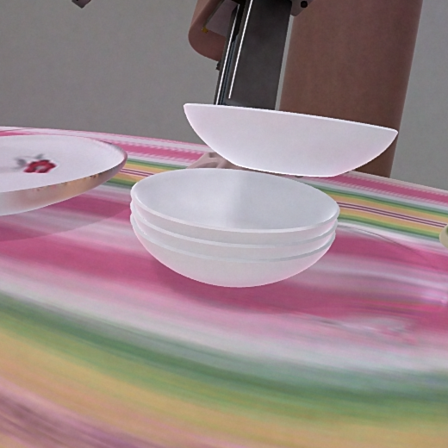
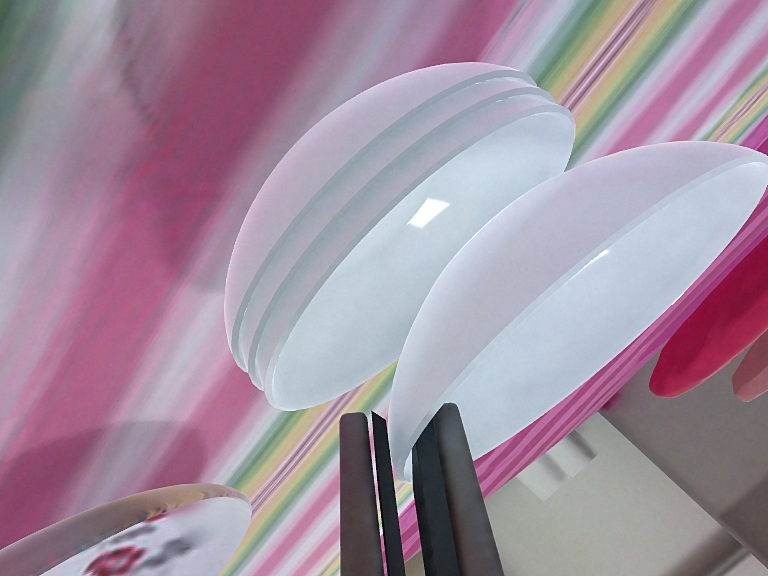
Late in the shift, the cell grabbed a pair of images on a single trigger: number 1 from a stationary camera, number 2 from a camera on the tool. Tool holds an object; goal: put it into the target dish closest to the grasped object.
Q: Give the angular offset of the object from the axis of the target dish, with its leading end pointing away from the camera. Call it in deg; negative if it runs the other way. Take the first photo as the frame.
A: -5
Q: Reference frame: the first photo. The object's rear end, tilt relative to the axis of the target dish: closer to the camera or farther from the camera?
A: farther
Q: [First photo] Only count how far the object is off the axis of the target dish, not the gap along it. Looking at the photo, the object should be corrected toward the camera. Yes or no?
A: Yes
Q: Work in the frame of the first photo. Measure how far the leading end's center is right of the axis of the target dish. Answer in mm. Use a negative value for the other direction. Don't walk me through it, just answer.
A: 16.7
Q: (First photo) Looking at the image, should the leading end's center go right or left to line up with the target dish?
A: left
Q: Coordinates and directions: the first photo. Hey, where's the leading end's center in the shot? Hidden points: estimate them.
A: [284, 167]
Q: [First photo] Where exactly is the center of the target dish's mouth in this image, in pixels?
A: [236, 193]
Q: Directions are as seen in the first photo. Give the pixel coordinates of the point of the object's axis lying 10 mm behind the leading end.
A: [287, 140]
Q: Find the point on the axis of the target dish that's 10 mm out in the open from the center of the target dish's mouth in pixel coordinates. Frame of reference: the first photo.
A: [238, 167]
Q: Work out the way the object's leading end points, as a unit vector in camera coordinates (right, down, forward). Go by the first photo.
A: [-0.14, 0.95, 0.27]
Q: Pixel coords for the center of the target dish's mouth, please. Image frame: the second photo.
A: [428, 270]
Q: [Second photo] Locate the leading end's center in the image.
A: [511, 253]
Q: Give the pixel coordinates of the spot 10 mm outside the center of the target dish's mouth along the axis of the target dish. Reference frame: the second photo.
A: [464, 306]
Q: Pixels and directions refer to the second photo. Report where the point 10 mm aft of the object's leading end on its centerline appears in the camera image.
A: [549, 294]
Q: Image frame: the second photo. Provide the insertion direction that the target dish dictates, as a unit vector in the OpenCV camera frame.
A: [-0.66, -0.69, 0.30]
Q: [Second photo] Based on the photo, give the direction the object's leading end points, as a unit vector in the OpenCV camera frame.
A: [-0.59, -0.72, 0.36]
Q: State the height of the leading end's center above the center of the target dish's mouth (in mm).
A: 11.6
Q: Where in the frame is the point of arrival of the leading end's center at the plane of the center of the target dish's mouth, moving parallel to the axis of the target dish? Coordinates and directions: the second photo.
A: [465, 209]
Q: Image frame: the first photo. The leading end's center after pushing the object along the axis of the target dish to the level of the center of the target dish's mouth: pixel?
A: [280, 197]
